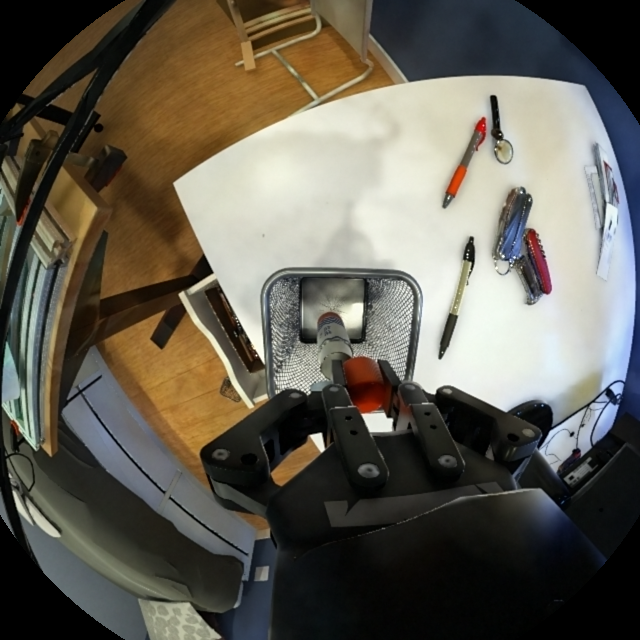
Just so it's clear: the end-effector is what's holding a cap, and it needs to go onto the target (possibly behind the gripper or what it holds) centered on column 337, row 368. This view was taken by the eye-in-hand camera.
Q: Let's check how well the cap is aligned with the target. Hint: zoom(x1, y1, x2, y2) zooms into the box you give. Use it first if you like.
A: zoom(280, 300, 420, 440)
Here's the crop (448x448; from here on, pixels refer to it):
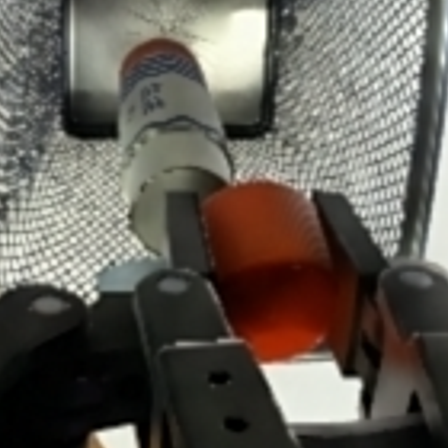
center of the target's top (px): (185, 217)
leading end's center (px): (254, 234)
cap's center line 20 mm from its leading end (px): (268, 300)
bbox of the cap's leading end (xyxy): [187, 179, 319, 284]
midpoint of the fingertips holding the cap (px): (251, 237)
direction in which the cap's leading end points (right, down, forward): [-0.01, -0.44, 0.90]
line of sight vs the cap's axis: 38.8°
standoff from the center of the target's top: 7.0 mm
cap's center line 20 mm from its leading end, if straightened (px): (270, 285)
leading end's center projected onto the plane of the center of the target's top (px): (249, 219)
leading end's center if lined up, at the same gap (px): (187, 233)
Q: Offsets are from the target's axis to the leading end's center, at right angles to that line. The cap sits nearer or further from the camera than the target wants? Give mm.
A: Further, 4.0 mm.
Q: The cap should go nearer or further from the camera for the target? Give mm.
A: Nearer, 4.0 mm.
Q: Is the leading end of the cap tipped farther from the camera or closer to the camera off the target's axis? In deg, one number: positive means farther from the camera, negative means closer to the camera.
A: -9.5
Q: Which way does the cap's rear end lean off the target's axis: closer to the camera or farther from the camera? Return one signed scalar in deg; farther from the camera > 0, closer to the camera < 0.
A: 9.5
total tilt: 9.9°
